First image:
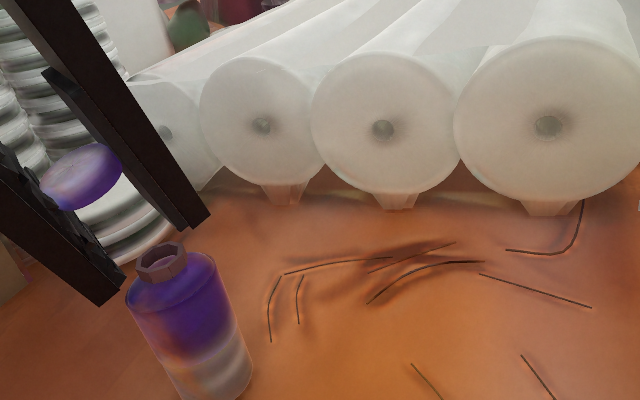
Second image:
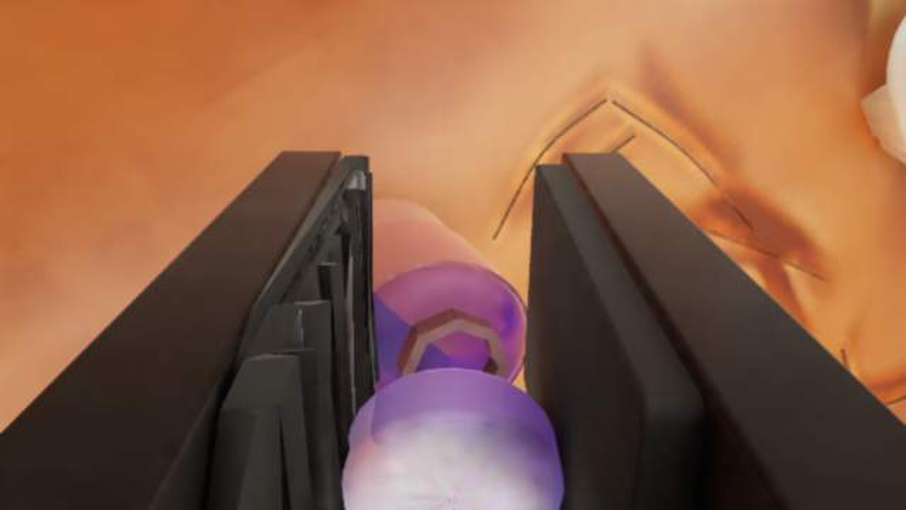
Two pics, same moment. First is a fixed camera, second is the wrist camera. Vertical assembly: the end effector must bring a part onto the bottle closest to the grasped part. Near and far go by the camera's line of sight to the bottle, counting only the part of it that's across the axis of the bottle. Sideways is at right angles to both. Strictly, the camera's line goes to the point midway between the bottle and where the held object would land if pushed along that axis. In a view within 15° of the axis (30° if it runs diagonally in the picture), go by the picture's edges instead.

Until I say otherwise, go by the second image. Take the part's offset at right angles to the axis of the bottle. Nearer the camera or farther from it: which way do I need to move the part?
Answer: Farther from it.
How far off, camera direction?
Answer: 7.3 mm too close to the camera.
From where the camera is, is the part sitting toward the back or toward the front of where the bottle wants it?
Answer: front
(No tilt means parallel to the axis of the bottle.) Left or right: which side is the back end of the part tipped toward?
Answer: Left
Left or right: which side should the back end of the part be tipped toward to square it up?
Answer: Right
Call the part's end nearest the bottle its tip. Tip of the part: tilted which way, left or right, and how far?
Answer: 15° to the right
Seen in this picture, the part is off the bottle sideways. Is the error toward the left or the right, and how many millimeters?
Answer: Toward the left, 3.8 mm
